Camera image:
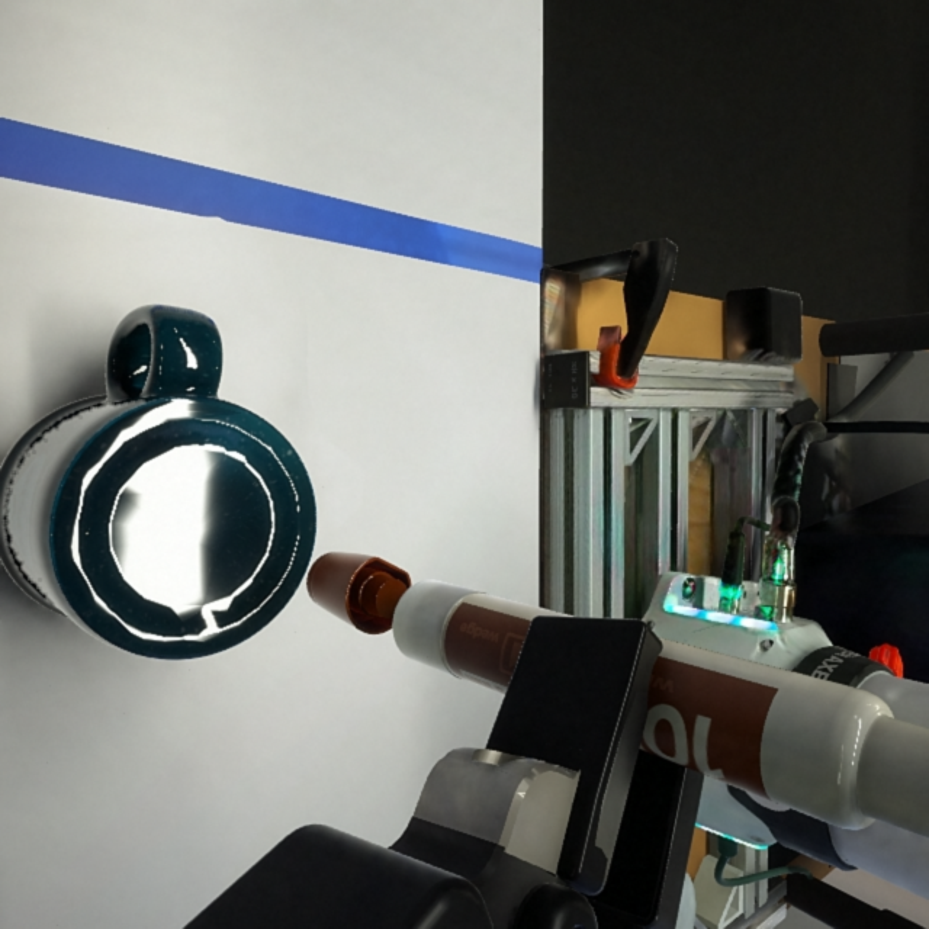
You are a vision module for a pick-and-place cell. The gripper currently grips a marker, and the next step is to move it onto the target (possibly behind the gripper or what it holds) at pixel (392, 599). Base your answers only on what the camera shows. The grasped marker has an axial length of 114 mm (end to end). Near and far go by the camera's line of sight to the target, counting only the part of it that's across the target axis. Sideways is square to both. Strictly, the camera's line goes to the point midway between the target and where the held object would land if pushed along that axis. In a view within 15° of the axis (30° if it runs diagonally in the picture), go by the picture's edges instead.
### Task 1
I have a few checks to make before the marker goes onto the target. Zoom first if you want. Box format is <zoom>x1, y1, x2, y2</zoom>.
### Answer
<zoom>310, 490, 540, 720</zoom>
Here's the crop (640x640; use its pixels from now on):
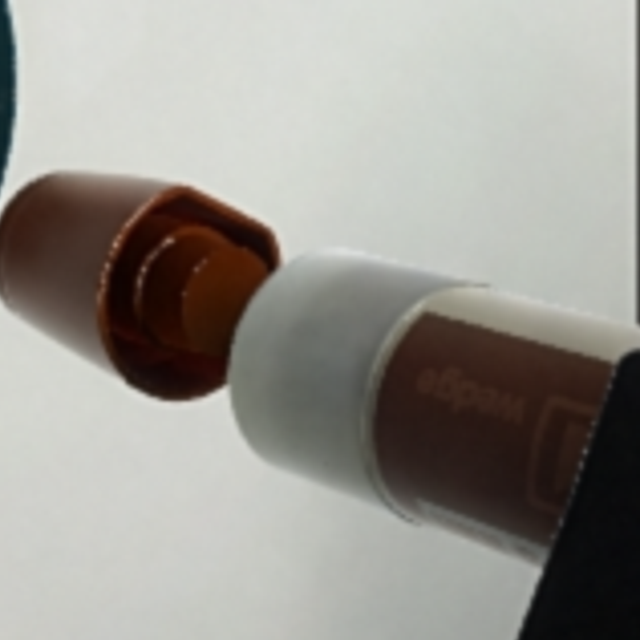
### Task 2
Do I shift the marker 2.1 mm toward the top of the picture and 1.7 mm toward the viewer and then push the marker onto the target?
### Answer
Yes. It's already straight, so go ahead.
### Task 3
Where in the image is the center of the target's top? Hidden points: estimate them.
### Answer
(228, 302)
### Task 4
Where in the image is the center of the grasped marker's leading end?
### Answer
(319, 360)
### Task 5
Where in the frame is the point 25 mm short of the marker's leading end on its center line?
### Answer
(539, 431)
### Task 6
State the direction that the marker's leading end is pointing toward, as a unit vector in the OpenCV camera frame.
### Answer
[-0.65, -0.04, 0.76]
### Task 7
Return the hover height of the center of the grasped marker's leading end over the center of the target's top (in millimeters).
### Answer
11.5 mm
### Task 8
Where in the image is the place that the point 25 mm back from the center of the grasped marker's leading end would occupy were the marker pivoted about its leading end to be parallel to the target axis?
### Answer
(535, 432)
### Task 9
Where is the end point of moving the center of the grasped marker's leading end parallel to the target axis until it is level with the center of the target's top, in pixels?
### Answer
(235, 332)
